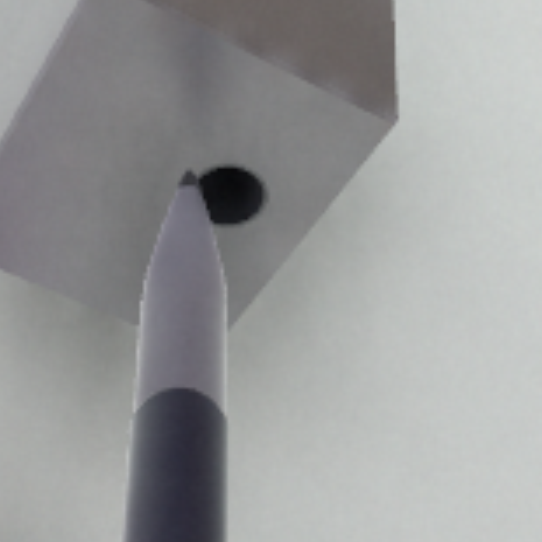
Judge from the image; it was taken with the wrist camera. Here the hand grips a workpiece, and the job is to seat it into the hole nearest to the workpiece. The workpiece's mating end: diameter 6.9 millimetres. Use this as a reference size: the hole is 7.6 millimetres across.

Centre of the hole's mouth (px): [227, 196]
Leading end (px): [189, 172]
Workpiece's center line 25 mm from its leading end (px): [182, 316]
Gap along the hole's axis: 2.9 mm
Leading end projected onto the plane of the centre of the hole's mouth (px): [190, 152]

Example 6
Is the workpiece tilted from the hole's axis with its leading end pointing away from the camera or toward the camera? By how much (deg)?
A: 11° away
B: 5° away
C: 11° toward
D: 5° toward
A

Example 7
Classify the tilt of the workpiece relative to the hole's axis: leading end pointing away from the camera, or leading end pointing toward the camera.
Away

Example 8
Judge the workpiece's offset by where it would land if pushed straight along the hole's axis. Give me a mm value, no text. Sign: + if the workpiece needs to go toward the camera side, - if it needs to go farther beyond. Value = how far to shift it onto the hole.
-5.6
